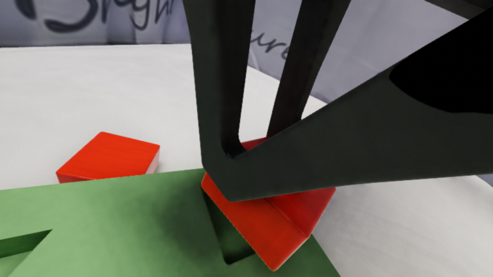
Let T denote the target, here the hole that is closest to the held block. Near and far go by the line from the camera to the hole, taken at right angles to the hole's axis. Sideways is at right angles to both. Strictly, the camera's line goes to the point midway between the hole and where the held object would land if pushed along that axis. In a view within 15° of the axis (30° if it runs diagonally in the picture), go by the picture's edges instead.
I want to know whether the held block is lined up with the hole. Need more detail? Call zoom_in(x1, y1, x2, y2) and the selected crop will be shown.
zoom_in(130, 37, 370, 277)
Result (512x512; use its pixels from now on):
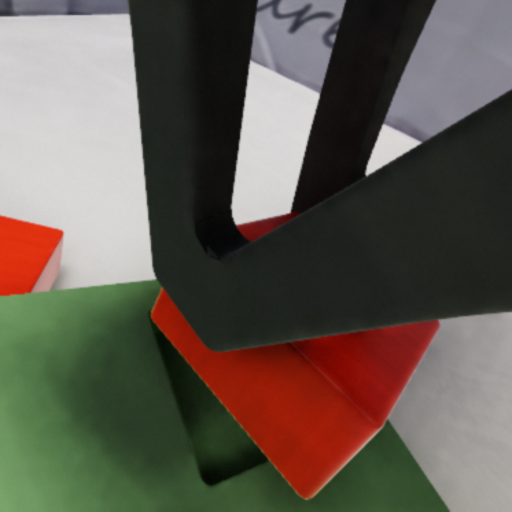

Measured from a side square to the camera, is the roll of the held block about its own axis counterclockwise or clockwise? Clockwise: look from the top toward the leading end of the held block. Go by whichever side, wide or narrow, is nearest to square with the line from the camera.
clockwise

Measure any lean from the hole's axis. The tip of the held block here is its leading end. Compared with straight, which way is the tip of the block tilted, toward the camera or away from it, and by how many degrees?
Toward the camera, 8°

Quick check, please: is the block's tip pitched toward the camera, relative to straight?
Yes

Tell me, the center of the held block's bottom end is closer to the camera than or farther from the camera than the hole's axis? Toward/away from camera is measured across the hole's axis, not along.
closer

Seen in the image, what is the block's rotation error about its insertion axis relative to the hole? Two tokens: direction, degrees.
anticlockwise 20

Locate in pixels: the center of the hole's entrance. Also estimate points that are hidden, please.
[250, 363]

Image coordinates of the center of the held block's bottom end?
[278, 351]

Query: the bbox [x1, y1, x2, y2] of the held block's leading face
[145, 267, 389, 508]

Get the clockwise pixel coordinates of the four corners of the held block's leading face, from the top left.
[145, 315], [264, 267], [389, 381], [305, 508]

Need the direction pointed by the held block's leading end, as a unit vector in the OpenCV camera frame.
[-0.41, 0.80, 0.43]

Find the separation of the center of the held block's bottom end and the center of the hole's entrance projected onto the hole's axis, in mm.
15.6

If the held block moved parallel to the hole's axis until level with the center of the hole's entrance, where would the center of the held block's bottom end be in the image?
[246, 399]

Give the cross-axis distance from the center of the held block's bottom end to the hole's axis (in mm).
7.8
